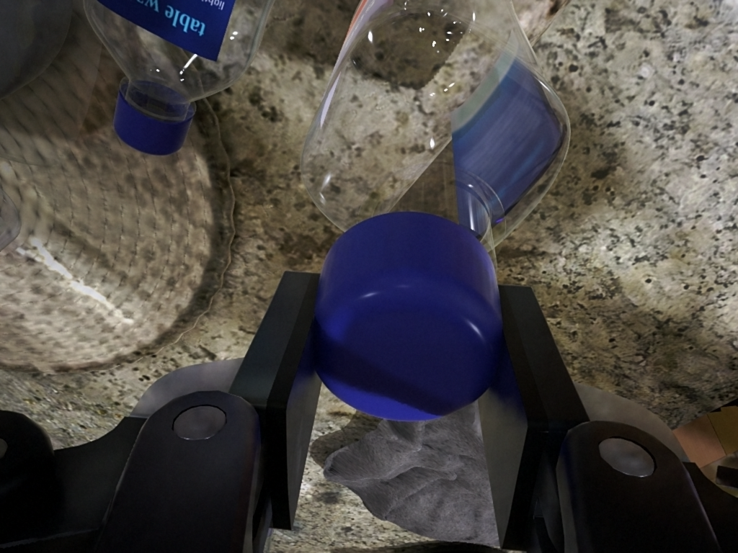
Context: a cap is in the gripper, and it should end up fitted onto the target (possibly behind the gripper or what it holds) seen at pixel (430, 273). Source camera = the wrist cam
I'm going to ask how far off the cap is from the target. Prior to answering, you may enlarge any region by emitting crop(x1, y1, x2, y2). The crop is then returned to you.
crop(240, 120, 530, 410)
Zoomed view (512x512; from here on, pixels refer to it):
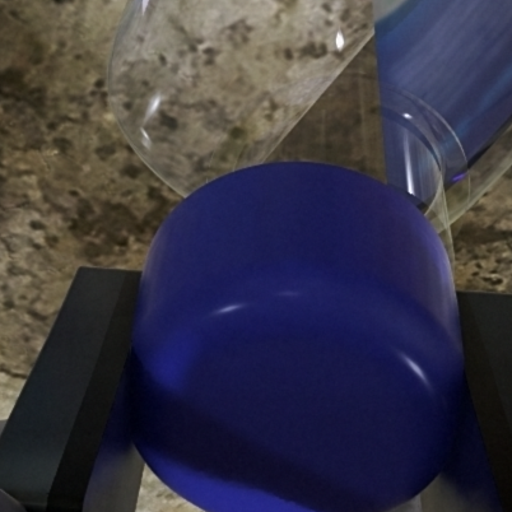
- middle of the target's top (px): [336, 271]
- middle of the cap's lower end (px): [295, 294]
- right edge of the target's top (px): [455, 273]
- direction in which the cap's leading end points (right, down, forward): [0.08, -0.59, 0.81]
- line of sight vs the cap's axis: 37°
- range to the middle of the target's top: 10.5 cm
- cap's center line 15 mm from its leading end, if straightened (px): [290, 403]
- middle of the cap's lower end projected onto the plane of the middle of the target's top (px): [297, 247]

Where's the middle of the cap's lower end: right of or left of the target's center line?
left

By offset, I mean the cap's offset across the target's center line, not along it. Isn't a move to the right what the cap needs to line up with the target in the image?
Yes

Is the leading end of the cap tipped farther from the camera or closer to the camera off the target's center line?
farther

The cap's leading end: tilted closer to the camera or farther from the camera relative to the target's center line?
farther

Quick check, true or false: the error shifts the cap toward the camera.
True
